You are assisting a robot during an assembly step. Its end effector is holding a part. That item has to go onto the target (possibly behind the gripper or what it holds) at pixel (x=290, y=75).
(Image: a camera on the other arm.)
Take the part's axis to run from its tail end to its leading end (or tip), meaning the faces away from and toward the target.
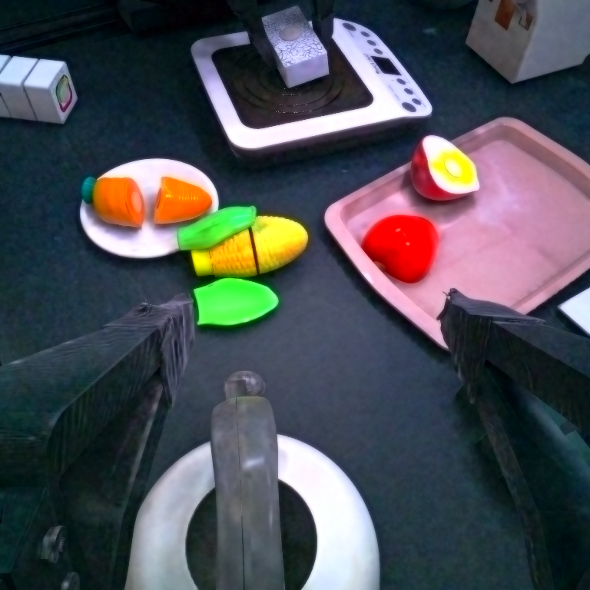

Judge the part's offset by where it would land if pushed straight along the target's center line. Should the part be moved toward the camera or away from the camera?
toward the camera

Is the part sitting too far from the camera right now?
Yes

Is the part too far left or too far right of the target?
right

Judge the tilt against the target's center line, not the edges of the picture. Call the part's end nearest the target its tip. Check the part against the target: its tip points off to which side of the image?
Right

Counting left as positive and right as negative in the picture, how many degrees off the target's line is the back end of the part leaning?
10°

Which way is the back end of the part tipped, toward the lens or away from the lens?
Toward the lens
